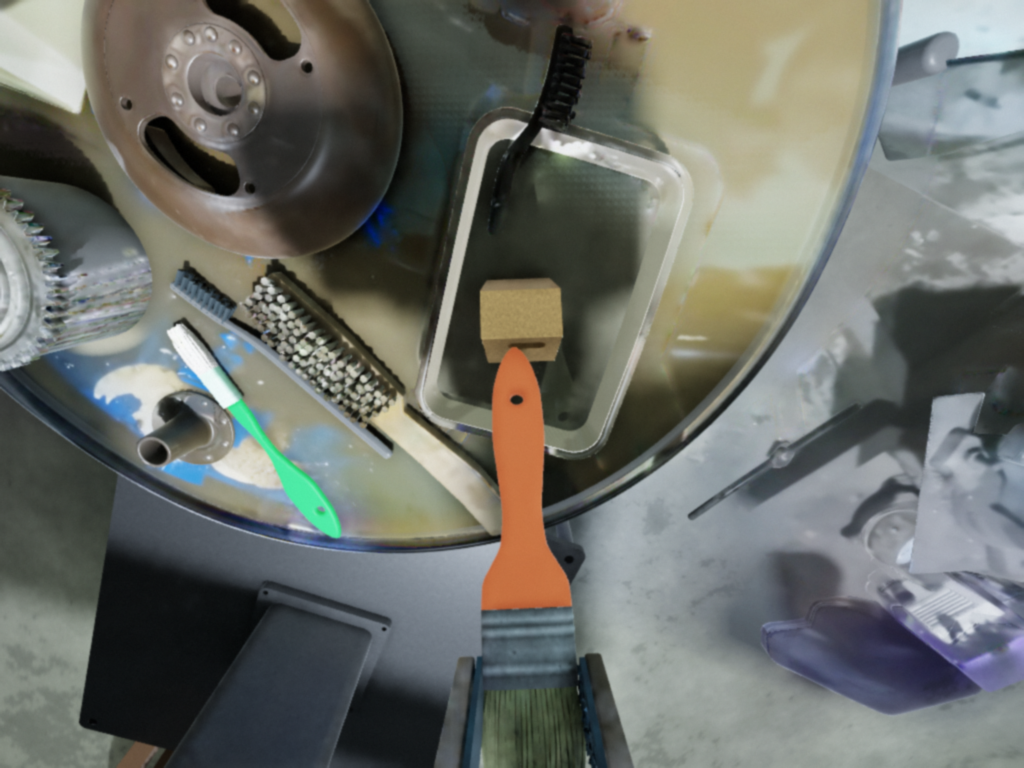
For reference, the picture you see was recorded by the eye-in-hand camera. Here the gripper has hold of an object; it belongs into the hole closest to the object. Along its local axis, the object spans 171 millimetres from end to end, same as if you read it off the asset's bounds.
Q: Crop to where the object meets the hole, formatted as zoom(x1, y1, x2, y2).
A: zoom(450, 320, 620, 490)
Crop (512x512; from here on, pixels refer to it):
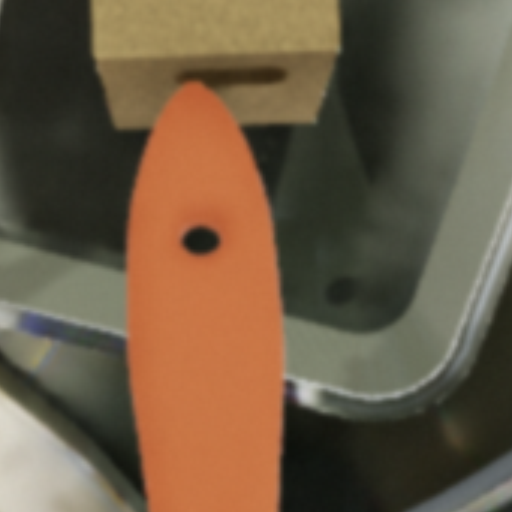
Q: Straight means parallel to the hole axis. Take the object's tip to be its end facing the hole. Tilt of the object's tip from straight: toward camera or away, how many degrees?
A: Away, 11°
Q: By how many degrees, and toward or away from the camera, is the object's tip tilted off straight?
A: 11 degrees, away from the camera.
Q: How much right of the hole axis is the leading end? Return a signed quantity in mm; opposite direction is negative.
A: -6.1
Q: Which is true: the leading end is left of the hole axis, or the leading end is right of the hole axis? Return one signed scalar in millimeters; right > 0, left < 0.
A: -6.1
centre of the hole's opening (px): [231, 77]
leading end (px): [193, 87]
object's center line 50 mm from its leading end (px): [208, 395]
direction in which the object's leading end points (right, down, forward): [-0.04, -0.93, 0.37]
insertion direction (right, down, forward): [-0.03, -0.98, 0.19]
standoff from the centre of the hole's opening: 1.4 mm
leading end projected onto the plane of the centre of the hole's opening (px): [193, 79]
